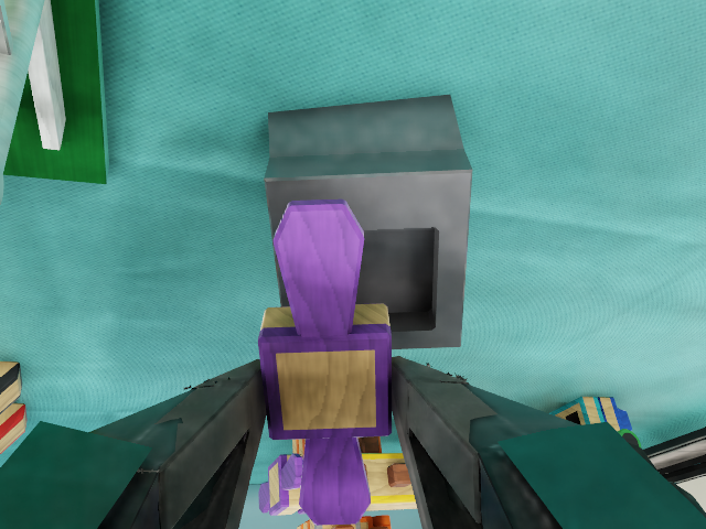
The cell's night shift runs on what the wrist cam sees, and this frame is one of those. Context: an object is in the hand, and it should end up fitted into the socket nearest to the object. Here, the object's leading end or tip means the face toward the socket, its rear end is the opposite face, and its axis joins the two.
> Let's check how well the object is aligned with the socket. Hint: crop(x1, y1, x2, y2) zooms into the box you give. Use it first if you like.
crop(110, 99, 540, 529)
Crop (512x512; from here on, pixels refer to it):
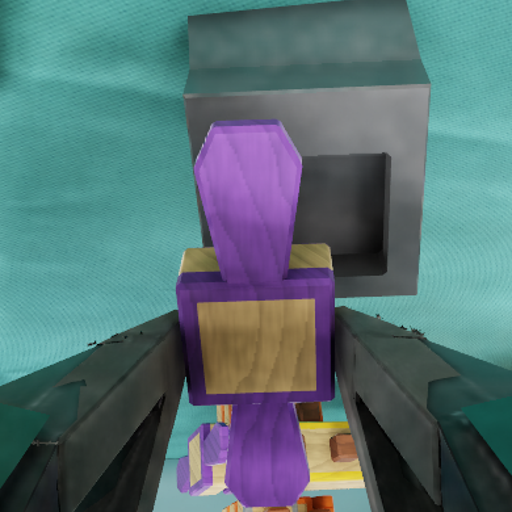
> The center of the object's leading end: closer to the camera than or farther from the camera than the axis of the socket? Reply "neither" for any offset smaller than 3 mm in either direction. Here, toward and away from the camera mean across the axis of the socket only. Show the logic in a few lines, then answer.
Leading end at (260, 303), socket at (315, 220)
Gap along the axis ≈ 18.1 mm
Pushed straight in, it lands at (262, 255)
Its miss has a component of 34.7 px farther from the camera
Scale that way ≈ 3.36 px/mm
Offset = 34.7 / 3.36 = 10.3 mm
So: farther
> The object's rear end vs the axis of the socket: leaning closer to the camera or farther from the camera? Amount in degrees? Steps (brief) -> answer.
If it were straight, the object would be seen about 41° from end-on
It's seen about 35° from end-on
Its rear end leans 41 - 35 = 6° closer to the camera, so its leading end points farther from the camera
So: closer, 6 deg
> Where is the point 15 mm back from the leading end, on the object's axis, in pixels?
(258, 345)
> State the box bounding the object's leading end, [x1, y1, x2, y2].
[183, 240, 330, 362]
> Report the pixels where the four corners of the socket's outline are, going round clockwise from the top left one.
(235, 158), (391, 152), (387, 275), (247, 280)
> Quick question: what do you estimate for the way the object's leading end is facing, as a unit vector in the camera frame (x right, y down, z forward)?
[-0.02, -0.44, 0.90]
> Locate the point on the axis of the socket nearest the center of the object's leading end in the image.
(318, 267)
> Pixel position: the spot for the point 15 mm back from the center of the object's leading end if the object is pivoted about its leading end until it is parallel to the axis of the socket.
(258, 351)
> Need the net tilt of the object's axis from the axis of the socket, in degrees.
6 deg
